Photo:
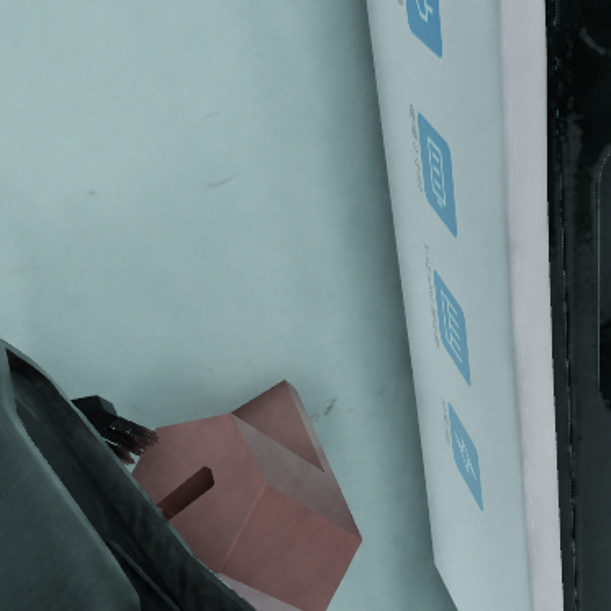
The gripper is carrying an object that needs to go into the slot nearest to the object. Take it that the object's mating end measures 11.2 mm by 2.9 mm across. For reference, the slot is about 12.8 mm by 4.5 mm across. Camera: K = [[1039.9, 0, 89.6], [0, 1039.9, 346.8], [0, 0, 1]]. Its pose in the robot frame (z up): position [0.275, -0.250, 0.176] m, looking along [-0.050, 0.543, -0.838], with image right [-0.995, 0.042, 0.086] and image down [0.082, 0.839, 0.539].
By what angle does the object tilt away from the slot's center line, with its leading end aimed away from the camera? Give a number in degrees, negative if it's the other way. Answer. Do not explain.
2

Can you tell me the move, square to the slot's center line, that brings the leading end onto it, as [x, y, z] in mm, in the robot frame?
[-3.5, -0.1, 8.3]

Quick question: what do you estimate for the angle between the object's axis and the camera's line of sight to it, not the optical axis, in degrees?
43°

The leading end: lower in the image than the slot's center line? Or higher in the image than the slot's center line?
higher

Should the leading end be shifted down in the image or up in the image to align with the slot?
down

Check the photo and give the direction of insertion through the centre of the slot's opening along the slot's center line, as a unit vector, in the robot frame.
[-0.65, 0.71, -0.27]

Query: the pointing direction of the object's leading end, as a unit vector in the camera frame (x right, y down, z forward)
[0.65, 0.37, 0.67]

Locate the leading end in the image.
(137, 455)

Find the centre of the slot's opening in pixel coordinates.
(184, 494)

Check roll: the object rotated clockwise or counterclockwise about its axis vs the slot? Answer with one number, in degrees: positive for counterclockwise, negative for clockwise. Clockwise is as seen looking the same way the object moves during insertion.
-2

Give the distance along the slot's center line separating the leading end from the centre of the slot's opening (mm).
6 mm

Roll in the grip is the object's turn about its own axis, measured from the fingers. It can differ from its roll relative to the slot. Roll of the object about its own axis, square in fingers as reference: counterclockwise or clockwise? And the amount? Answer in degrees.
clockwise, 2°

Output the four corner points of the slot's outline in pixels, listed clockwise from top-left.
(153, 506), (207, 463), (216, 483), (161, 526)

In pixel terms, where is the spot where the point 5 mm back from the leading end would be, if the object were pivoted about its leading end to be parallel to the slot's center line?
(118, 445)

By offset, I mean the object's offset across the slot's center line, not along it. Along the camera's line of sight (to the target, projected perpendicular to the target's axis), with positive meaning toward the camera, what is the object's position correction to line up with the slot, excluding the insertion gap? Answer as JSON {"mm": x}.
{"mm": 9}

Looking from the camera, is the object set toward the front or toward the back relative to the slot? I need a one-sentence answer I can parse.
It is set toward the back.

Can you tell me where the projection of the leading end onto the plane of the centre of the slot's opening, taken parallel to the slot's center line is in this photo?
(157, 466)

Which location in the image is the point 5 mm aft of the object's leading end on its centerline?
(119, 446)

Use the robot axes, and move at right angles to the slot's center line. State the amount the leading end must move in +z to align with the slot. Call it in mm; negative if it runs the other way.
8

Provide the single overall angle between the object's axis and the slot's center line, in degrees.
3°
